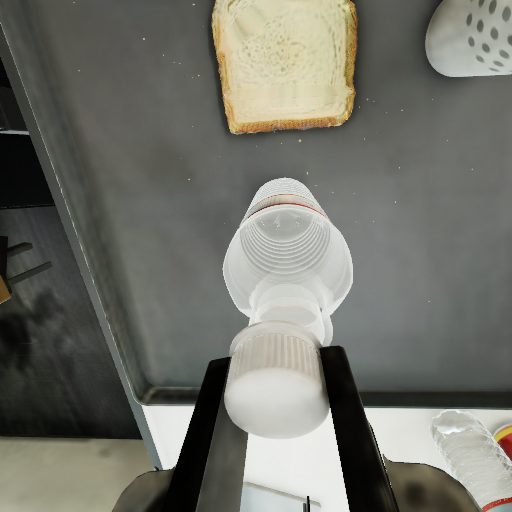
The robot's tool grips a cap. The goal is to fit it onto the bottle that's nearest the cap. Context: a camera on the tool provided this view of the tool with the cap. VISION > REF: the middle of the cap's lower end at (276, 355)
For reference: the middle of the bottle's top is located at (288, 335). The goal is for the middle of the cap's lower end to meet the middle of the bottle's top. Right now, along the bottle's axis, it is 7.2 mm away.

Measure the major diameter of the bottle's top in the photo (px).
72
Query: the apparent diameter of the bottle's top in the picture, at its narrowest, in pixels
58
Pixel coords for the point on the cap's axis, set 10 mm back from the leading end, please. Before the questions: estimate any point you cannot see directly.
(276, 386)
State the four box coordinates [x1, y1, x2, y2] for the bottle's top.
[253, 304, 325, 362]
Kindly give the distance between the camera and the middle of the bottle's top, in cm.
8.7 cm
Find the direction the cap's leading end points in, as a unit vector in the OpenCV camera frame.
[0.07, -0.44, 0.90]
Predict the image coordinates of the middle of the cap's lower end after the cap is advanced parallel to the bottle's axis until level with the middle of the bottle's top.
(276, 339)
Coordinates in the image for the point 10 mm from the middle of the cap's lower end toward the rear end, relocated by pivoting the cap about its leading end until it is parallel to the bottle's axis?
(275, 384)
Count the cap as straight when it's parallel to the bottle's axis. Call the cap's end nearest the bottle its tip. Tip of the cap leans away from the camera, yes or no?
No
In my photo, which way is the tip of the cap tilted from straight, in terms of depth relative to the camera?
Toward the camera
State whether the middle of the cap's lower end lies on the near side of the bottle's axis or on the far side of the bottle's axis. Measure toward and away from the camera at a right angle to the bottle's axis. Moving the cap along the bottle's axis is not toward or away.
far side
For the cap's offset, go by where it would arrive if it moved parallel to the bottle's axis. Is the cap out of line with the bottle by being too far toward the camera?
No
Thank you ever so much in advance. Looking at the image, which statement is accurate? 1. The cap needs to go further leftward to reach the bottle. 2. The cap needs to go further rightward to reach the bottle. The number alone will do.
2
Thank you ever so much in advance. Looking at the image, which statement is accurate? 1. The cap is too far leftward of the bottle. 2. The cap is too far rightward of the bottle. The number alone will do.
1
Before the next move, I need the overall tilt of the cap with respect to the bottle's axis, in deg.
4
